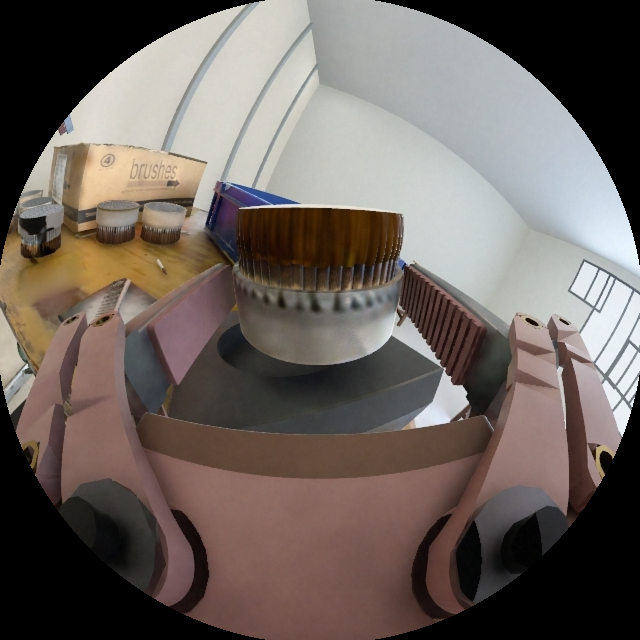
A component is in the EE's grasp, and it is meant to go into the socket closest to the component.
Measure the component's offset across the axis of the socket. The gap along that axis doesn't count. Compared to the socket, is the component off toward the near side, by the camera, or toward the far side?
Toward the near side, 13.3 mm.
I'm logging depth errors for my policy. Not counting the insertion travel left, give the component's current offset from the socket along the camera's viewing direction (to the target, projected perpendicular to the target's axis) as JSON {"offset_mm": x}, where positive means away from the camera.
{"offset_mm": -13.3}
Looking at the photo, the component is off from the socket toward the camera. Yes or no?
Yes
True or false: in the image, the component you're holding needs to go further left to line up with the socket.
True
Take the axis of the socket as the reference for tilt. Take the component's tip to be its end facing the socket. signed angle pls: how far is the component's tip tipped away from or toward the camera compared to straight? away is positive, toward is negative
+10°
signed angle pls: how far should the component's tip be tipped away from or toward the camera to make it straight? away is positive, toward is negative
-10°
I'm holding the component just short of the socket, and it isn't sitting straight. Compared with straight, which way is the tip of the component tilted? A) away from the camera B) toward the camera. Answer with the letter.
A
